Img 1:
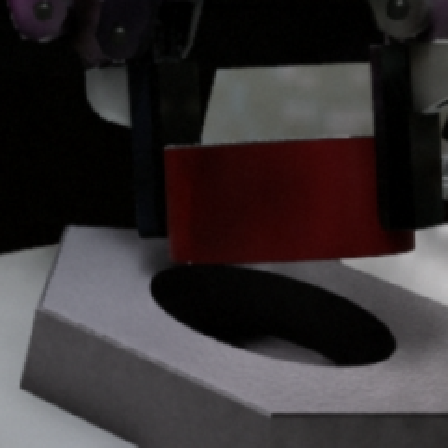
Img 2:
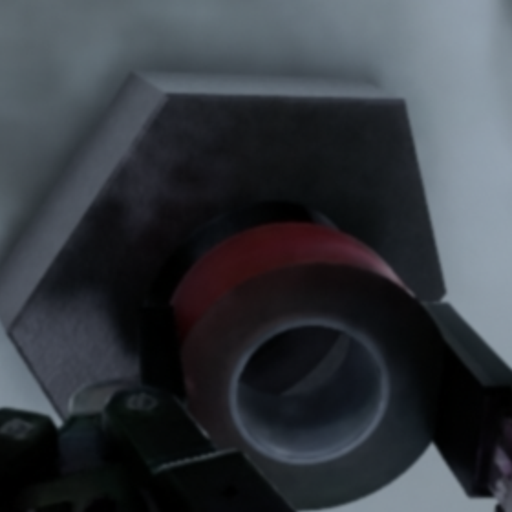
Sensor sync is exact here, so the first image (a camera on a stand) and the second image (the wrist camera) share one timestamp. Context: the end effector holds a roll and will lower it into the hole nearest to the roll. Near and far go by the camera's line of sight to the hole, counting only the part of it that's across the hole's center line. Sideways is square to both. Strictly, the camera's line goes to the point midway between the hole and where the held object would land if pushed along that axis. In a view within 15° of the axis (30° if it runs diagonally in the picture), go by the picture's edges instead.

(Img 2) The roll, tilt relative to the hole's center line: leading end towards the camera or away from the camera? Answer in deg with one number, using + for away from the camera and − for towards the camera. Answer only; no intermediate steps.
20
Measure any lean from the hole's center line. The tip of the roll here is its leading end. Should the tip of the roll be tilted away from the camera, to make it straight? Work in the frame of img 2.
No
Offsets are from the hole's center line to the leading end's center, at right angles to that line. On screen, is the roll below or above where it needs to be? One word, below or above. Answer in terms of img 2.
above
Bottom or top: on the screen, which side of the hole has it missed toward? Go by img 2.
top
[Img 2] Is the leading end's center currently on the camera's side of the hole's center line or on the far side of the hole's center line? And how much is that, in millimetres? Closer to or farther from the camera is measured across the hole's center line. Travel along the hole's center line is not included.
0.0 mm
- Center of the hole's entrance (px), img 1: (272, 312)
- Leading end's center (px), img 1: (291, 255)
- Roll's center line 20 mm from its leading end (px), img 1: (286, 162)
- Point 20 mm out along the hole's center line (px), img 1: (294, 226)
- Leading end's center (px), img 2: (286, 337)
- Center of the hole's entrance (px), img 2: (252, 311)
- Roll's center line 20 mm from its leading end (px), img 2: (305, 381)
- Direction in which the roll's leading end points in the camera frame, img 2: [-0.02, -0.34, 0.94]
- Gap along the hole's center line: 13.4 mm
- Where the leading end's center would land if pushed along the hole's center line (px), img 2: (256, 308)
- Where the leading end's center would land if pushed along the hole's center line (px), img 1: (277, 313)
